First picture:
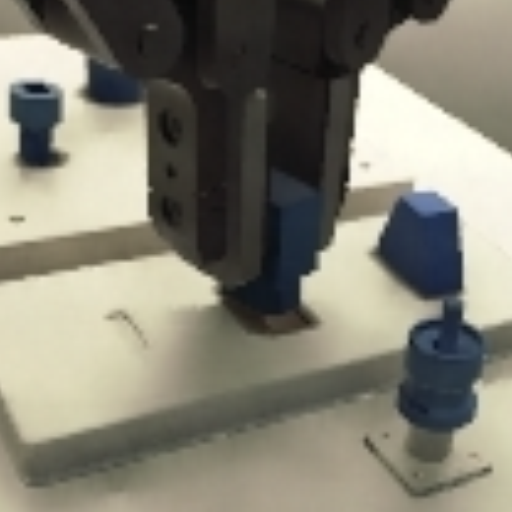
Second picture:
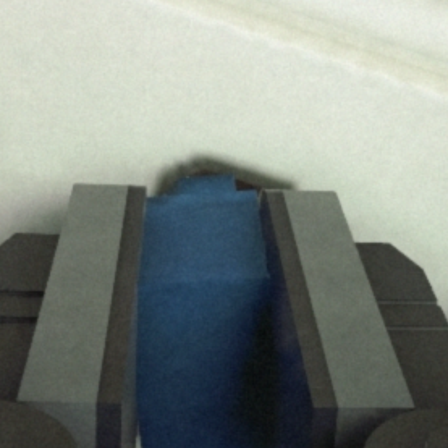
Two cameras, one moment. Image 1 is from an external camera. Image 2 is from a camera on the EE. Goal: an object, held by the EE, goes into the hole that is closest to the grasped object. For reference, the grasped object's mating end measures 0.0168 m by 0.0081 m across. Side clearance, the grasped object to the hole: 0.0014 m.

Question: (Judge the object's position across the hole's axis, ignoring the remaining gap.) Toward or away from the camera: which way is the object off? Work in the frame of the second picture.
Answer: Toward the camera
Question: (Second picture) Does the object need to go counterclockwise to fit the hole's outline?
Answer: No
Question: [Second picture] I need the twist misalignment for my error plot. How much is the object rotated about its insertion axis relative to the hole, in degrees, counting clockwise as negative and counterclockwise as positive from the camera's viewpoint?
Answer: 22°
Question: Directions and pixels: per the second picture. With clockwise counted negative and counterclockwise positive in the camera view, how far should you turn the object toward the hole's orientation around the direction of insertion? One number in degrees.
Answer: -22°
